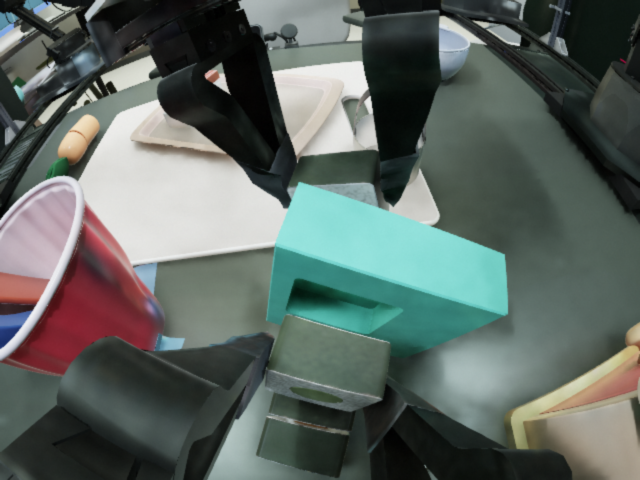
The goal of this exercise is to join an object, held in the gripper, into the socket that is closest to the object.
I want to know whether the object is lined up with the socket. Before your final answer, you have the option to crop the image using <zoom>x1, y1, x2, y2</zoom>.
<zoom>220, 230, 440, 450</zoom>
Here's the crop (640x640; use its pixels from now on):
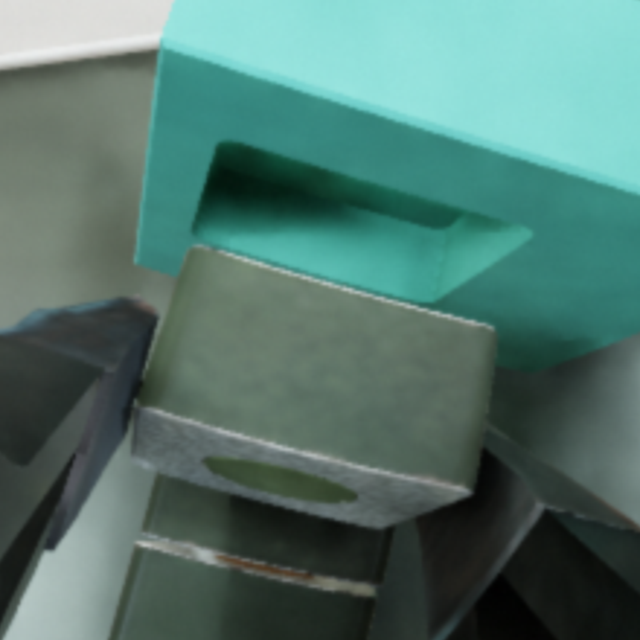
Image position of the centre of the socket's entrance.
(342, 236)
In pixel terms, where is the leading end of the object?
(317, 328)
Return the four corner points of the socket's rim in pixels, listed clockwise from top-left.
(219, 135), (540, 231), (429, 305), (189, 235)
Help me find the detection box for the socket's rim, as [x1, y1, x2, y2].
[189, 135, 540, 305]
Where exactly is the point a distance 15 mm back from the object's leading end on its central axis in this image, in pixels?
(290, 436)
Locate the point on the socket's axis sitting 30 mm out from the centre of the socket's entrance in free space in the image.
(289, 452)
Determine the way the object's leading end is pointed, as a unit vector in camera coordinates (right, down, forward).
[0.23, -0.74, 0.63]
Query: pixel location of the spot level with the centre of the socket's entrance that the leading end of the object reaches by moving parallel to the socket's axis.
(340, 235)
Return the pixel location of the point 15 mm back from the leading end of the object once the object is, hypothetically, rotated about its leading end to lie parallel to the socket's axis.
(289, 438)
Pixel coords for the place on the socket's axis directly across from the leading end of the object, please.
(320, 328)
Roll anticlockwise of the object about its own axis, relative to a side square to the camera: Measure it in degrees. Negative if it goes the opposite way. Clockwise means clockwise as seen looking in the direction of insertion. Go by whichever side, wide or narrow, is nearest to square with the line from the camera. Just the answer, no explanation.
-7
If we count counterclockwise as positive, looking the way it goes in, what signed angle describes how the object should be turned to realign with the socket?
-2°
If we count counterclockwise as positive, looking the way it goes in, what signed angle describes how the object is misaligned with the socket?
2°
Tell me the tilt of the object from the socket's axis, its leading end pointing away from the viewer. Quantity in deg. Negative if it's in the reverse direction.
+7
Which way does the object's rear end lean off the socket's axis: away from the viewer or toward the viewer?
Toward
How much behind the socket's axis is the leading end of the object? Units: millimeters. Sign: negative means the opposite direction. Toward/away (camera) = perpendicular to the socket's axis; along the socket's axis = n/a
0.0
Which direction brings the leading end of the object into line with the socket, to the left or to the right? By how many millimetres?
0.4 mm right
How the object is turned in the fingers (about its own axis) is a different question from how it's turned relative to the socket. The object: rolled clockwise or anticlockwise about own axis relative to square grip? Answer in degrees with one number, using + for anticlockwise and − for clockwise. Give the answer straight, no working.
+5
